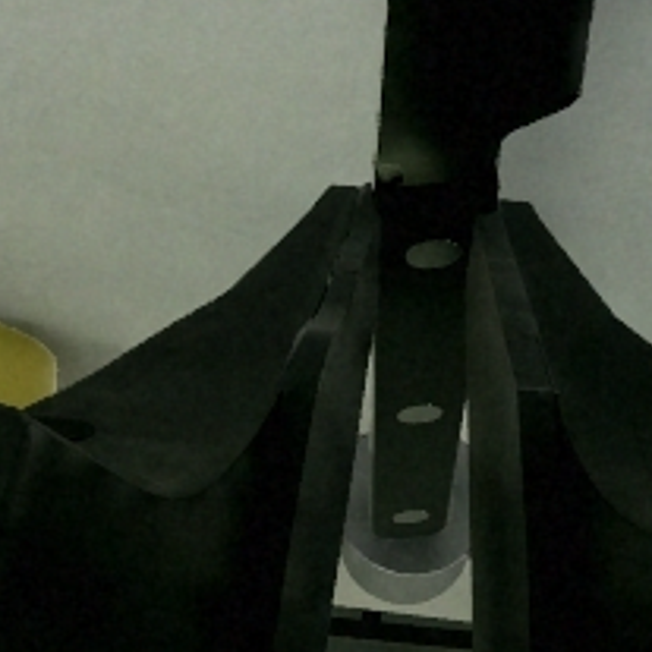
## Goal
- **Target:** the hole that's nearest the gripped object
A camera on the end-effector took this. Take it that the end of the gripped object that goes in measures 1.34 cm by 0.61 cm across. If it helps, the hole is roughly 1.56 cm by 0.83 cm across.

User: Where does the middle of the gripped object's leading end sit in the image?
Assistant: (406, 525)
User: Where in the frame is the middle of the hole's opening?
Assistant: (412, 495)
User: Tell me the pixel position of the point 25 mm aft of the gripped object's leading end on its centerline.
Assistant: (410, 477)
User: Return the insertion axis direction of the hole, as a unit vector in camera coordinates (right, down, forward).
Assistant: [0.00, 0.41, 0.91]
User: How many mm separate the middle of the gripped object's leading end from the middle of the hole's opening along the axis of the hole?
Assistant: Unclear when looking along the axis: probably 0 to 23 mm. A look from the side would help.
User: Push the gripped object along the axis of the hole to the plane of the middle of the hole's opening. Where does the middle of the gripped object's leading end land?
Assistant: (406, 528)
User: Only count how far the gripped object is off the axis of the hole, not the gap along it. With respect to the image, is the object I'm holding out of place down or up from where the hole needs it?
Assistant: down
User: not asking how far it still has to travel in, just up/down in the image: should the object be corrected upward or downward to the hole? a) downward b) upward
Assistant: b
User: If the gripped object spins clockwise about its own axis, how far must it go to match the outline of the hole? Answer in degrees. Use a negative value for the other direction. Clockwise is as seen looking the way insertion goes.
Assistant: +11
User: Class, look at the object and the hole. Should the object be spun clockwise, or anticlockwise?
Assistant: clockwise
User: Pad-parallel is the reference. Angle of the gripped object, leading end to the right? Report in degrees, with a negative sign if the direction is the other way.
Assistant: 0
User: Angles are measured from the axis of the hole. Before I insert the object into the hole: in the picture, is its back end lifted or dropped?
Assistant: Lifted
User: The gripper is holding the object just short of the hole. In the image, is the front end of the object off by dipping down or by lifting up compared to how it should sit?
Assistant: down
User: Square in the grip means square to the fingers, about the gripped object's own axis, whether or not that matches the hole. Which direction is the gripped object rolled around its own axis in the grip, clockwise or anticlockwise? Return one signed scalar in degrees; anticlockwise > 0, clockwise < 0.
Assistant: +10
